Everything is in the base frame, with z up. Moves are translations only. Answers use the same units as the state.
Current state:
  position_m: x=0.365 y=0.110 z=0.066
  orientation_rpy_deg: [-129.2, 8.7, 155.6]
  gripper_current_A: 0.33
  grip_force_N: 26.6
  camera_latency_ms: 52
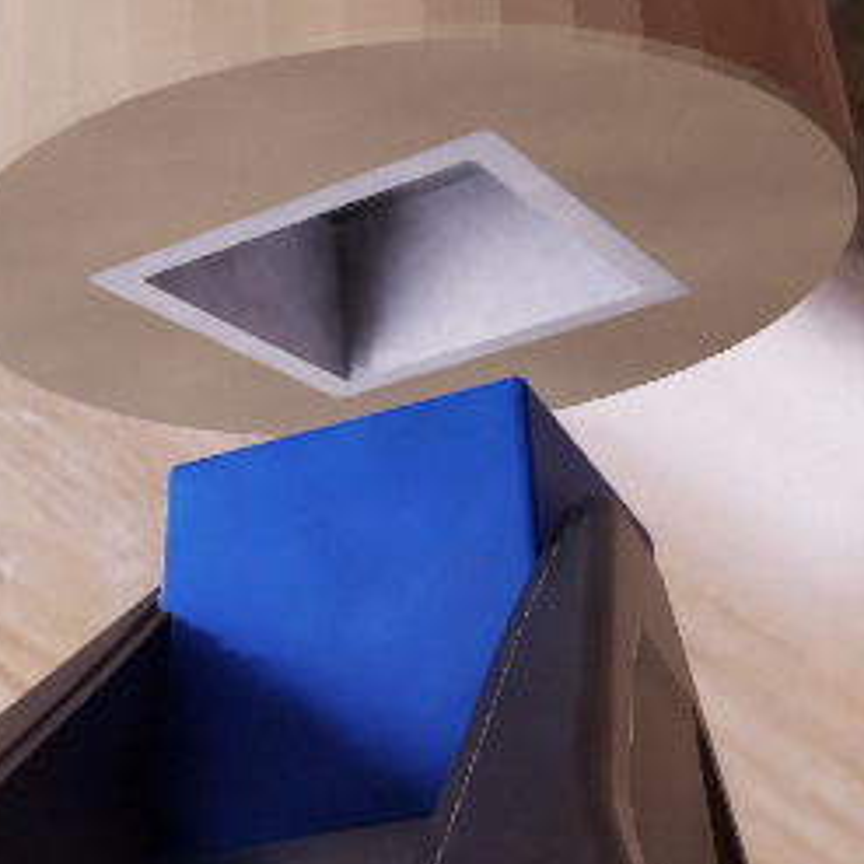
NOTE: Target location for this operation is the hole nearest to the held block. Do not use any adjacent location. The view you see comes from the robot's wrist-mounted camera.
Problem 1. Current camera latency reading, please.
52 ms
